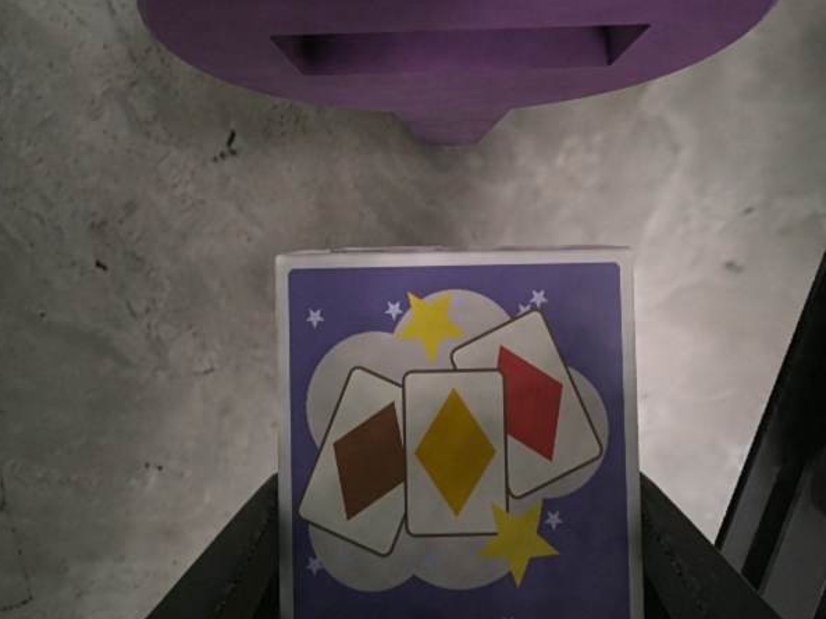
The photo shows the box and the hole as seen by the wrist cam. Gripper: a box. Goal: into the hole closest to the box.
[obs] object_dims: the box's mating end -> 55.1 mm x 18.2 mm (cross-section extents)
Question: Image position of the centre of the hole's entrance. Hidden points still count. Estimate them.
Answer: x=458, y=52
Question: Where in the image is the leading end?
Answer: x=453, y=246
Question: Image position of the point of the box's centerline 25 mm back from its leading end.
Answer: x=456, y=395
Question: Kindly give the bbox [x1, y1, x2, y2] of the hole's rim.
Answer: [267, 23, 652, 75]
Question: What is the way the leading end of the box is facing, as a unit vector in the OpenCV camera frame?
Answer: [-0.02, -1.00, 0.02]
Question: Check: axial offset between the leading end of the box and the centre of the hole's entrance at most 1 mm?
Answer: no
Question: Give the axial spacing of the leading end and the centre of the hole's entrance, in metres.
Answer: 0.0330
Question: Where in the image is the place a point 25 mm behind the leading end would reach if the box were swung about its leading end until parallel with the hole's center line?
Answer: x=458, y=395
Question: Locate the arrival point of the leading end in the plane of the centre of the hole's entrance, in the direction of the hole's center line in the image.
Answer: x=446, y=52
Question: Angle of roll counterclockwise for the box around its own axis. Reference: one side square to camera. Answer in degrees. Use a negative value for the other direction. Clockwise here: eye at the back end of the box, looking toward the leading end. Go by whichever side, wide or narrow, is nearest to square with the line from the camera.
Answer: -1
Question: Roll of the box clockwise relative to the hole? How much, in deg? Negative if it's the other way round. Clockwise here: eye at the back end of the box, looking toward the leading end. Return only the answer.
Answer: 0
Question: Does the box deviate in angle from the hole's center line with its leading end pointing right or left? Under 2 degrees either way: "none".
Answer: none
